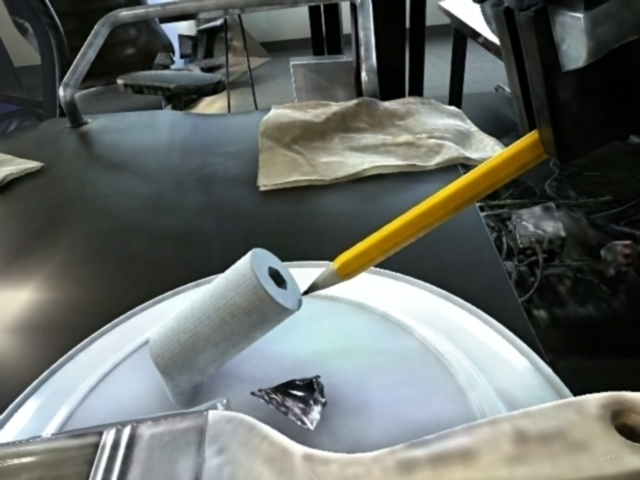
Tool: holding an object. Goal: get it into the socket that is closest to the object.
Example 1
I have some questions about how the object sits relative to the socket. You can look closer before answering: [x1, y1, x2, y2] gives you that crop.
[230, 240, 370, 380]
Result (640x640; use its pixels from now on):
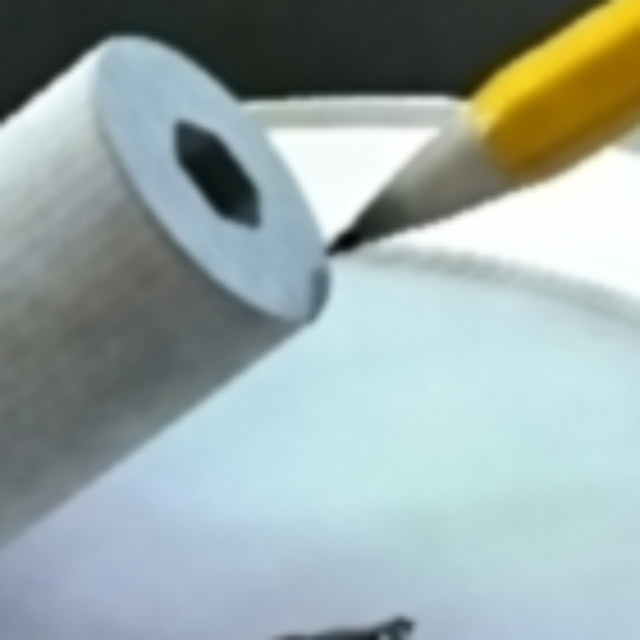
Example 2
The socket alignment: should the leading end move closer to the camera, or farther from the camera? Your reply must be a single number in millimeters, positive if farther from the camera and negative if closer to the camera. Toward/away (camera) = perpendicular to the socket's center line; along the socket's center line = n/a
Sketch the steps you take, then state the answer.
Leading end at [327, 252], socket at [217, 174]
Gap along the axis ≈ 0.7 mm
Pushed straight in, it lands at [319, 258]
Its miss has a component of 30.8 px farther from the camera
Scale that way ≈ 6.17 px/mm
Offset = 30.8 / 6.17 = 5.0 mm
Answer: -5.0
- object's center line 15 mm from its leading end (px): [521, 130]
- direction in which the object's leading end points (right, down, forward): [-0.81, 0.54, 0.23]
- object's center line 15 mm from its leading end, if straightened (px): [508, 118]
